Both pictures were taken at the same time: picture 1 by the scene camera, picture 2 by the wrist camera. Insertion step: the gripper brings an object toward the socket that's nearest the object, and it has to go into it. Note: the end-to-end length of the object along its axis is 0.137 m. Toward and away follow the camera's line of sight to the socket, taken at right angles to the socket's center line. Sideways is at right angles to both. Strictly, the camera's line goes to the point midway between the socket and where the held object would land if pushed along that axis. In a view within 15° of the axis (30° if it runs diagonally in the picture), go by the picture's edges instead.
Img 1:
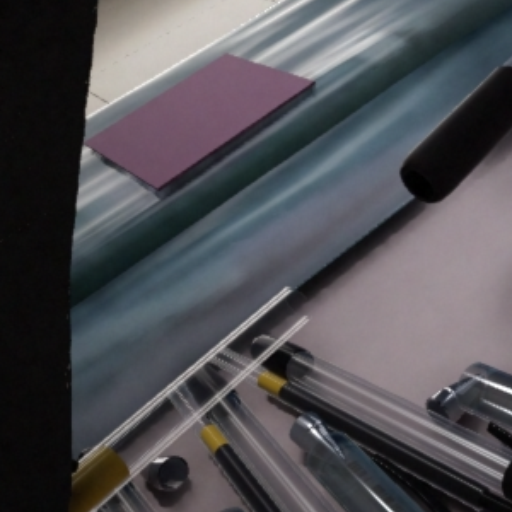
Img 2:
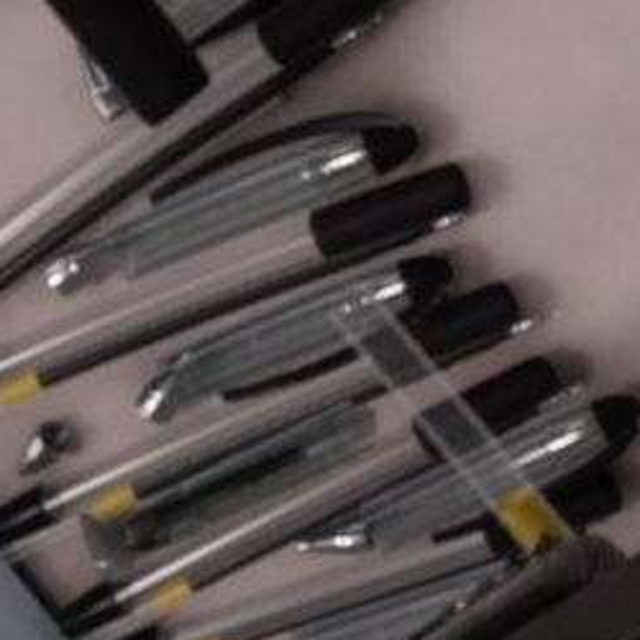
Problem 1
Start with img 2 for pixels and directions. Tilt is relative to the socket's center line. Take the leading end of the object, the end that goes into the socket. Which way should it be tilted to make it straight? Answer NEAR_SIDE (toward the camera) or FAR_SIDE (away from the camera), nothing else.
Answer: NEAR_SIDE
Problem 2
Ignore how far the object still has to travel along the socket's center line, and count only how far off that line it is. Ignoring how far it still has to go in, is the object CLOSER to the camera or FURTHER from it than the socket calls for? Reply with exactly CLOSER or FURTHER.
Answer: CLOSER
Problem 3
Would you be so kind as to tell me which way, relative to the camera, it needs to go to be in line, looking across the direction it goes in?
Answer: Away from the camera
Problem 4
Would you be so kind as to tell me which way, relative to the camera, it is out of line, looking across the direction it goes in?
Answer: Toward the camera
